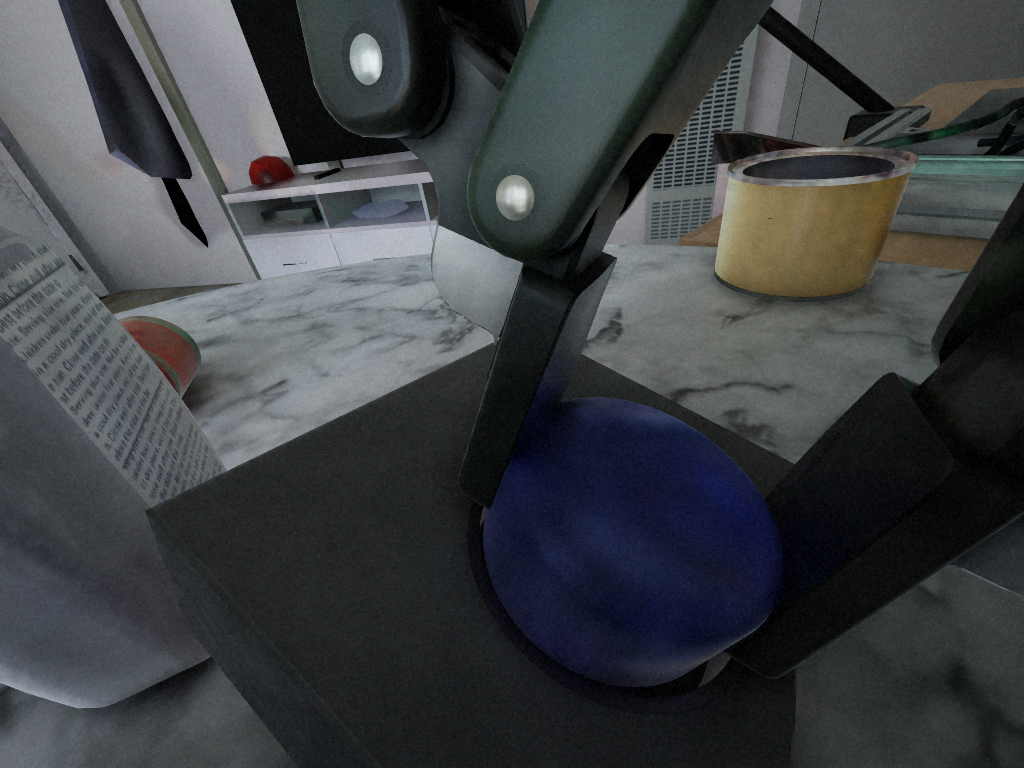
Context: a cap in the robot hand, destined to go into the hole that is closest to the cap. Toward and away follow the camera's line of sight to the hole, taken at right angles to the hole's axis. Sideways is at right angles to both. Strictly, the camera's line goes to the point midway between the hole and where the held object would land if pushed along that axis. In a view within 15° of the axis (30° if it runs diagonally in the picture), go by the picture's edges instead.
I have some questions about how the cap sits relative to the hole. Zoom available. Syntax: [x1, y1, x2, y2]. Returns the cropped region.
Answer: [320, 248, 840, 768]
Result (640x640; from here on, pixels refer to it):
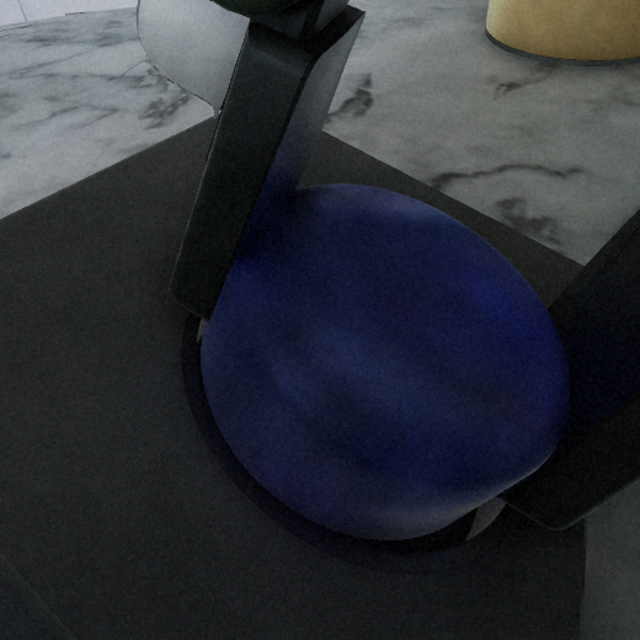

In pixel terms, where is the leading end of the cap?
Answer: (347, 368)

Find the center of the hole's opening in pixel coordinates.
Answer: (355, 366)

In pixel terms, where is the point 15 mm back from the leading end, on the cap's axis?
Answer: (396, 295)

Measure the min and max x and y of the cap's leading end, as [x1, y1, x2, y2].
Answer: [200, 255, 493, 541]

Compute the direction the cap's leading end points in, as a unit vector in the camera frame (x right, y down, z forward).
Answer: [-0.24, 0.76, 0.60]

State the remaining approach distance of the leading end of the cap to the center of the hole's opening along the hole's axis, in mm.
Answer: 3.0 mm

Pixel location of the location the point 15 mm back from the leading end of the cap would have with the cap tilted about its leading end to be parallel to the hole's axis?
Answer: (393, 288)

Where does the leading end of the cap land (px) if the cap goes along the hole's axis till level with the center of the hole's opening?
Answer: (340, 381)

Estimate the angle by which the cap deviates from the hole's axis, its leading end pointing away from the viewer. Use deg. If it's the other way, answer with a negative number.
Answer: 3.2

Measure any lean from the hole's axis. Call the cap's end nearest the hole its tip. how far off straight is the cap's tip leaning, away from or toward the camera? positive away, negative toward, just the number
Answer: +3.2°

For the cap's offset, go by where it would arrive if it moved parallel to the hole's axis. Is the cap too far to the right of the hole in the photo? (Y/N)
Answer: N

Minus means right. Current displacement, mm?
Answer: 0.8 mm

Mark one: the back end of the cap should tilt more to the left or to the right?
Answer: left

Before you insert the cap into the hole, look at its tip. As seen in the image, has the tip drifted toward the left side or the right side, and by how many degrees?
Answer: The left side, 2.6 degrees

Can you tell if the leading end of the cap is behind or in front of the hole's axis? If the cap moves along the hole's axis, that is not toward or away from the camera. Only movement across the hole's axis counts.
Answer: In front

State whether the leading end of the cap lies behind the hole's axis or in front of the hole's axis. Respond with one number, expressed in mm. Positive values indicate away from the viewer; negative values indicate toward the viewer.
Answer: -3.8
